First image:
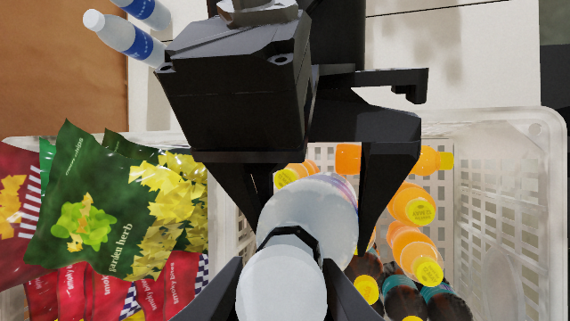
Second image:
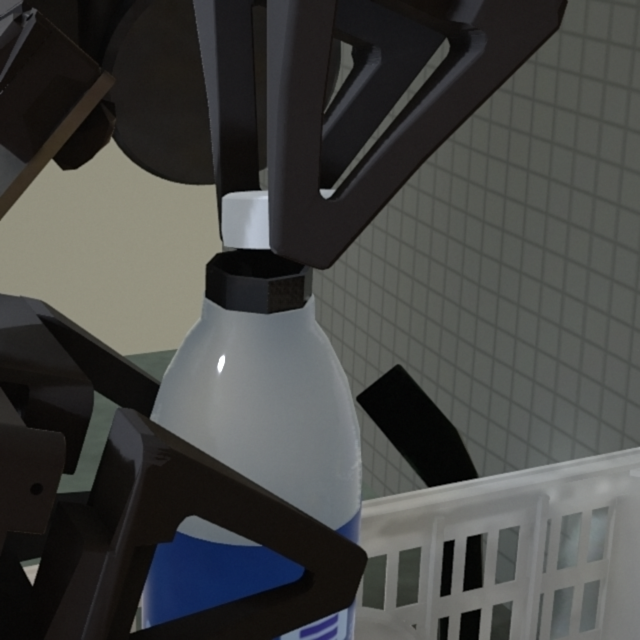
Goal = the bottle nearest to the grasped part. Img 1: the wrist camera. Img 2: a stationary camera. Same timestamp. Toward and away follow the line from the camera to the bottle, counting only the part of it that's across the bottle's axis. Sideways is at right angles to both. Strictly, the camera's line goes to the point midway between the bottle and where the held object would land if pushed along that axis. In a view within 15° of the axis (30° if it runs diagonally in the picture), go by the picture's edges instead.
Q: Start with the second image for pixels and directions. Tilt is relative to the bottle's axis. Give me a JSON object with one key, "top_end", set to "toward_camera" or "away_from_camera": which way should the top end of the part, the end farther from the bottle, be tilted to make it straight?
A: {"top_end": "toward_camera"}
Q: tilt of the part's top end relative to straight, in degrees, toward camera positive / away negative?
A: -12°
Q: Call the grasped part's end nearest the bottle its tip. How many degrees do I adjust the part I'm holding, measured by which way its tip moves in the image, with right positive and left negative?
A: -3°
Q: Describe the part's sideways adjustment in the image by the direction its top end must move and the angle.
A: Right, 3°
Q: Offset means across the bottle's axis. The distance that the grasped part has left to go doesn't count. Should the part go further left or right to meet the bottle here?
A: left
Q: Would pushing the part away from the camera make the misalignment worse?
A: Yes
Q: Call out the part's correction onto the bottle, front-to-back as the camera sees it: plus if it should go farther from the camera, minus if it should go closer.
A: -2 mm
